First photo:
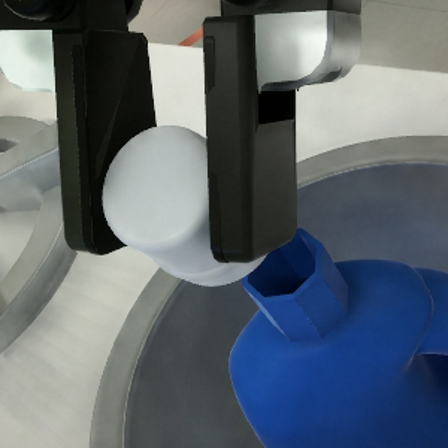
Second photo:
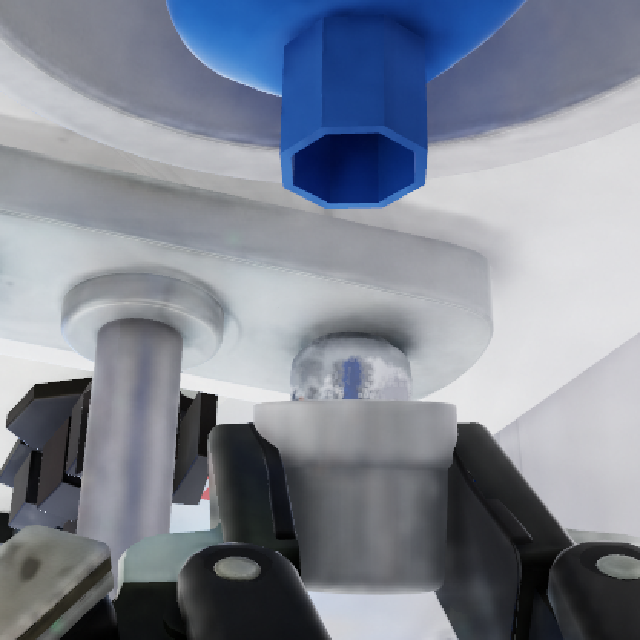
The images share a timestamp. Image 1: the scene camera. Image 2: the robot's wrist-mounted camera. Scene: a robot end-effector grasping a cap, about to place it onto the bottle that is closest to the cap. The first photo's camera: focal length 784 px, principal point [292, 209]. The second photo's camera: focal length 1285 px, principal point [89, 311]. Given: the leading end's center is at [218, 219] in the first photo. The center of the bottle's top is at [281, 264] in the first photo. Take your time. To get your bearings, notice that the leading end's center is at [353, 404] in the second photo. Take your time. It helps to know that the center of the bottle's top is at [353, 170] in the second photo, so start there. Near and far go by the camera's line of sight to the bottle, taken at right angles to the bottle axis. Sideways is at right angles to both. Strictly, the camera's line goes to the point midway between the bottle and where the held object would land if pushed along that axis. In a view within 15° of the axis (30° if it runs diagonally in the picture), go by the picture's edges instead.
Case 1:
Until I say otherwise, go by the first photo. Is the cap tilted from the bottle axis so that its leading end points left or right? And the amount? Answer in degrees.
12° right

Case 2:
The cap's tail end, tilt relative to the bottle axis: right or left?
left

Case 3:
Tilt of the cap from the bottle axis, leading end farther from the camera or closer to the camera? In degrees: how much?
19° farther

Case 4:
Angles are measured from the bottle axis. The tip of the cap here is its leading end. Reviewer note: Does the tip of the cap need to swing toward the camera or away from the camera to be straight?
The tip needs to swing 19° toward the camera.

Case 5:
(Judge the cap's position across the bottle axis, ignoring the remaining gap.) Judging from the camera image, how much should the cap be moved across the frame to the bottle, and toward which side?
5.4 mm toward the right

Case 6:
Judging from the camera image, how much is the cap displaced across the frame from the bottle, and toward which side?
5.4 mm toward the left

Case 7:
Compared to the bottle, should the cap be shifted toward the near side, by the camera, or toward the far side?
Toward the far side, 7.6 mm.

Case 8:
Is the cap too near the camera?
Yes

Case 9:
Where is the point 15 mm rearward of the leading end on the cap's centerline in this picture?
[179, 198]

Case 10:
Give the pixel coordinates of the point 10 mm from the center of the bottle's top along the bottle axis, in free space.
[264, 238]

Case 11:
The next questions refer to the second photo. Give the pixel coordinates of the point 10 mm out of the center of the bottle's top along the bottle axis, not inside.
[353, 234]

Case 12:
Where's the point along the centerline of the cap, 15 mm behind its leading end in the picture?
[355, 523]

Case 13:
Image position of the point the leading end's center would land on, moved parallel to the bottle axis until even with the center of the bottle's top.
[352, 209]

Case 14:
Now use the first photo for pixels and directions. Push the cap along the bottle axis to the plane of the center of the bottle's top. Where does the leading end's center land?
[276, 300]

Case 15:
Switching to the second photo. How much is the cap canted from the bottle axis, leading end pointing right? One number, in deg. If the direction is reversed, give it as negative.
0
